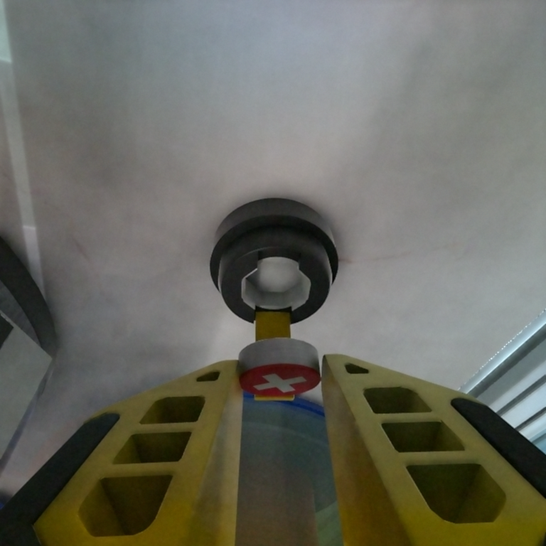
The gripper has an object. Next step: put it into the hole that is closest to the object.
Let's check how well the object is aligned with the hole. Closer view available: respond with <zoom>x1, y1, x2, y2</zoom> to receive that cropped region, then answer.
<zoom>130, 140, 410, 420</zoom>
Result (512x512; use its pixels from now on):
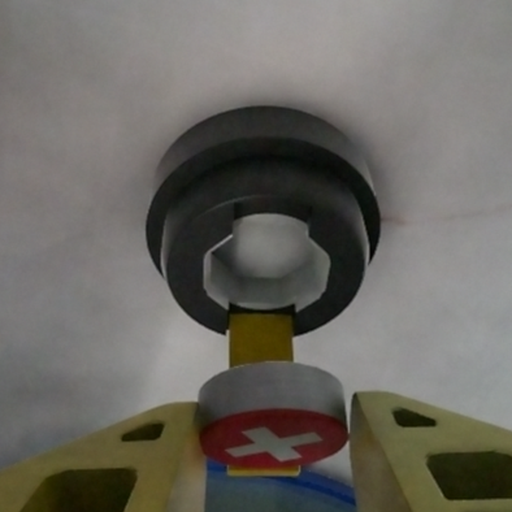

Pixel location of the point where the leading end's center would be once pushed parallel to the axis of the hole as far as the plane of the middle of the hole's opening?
[261, 232]

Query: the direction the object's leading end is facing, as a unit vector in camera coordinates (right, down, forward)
[-0.04, -0.80, 0.59]

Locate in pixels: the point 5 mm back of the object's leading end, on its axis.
[272, 425]

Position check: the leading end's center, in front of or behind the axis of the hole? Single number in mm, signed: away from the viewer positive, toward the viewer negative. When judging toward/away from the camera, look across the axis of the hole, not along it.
-9.8

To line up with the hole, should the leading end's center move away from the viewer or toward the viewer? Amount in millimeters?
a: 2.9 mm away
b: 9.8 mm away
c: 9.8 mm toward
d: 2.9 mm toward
b

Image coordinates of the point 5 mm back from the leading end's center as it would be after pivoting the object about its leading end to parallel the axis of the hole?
[272, 421]

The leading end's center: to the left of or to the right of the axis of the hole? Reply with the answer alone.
left

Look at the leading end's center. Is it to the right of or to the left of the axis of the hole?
left

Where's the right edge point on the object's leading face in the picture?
[343, 389]

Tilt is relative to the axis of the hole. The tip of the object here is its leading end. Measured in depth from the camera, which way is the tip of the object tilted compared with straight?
Toward the camera

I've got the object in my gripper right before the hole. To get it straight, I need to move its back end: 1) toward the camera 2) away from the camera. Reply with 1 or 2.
1

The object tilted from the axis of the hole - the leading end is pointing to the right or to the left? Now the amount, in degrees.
1° right

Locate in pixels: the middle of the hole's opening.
[266, 268]
